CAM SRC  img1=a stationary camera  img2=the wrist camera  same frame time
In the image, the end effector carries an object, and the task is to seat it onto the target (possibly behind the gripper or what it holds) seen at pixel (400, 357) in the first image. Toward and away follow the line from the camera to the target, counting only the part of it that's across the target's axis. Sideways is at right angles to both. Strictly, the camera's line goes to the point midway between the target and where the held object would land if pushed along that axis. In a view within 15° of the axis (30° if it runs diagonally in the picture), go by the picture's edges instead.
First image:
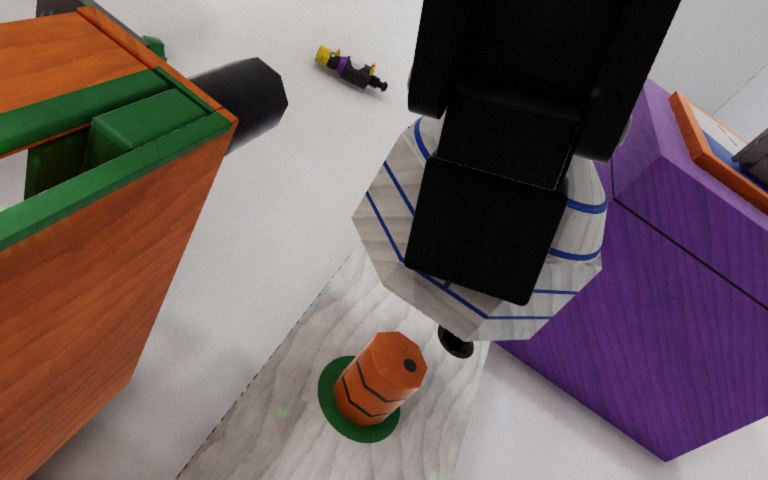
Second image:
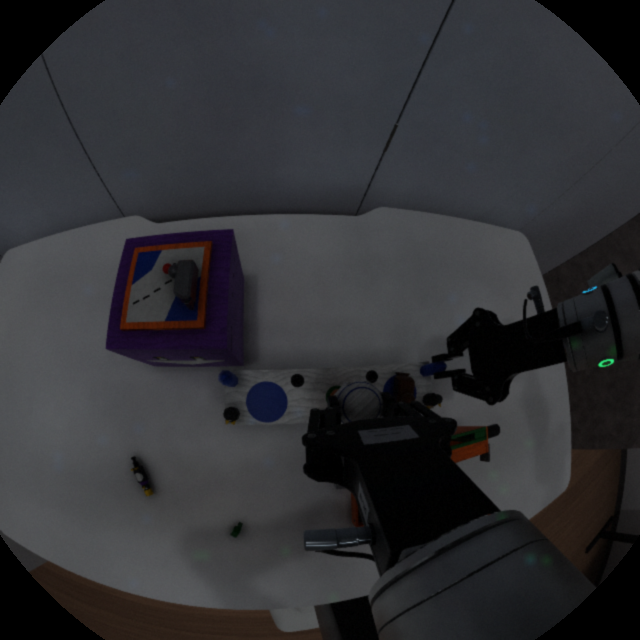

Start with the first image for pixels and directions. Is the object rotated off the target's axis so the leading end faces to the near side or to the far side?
Near side

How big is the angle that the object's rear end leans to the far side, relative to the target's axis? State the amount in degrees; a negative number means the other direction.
4.3

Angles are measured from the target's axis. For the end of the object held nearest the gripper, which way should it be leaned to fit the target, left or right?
right
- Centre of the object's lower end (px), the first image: (448, 258)
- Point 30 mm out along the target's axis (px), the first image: (473, 282)
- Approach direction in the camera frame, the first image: [-0.47, 0.64, 0.61]
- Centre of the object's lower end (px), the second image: (355, 404)
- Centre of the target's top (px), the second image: (341, 396)
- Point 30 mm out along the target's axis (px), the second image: (350, 395)
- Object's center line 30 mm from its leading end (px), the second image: (363, 406)
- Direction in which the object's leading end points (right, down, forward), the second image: [-0.07, 0.25, 0.96]
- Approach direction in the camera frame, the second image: [-0.16, 0.29, 0.94]
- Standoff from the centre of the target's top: 33.0 mm
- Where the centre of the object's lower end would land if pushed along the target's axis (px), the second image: (345, 403)
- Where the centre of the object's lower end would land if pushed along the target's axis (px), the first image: (369, 347)

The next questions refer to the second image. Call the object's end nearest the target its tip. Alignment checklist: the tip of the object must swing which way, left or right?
left

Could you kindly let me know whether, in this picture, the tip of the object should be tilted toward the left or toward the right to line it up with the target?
The tip should be tilted toward the left.
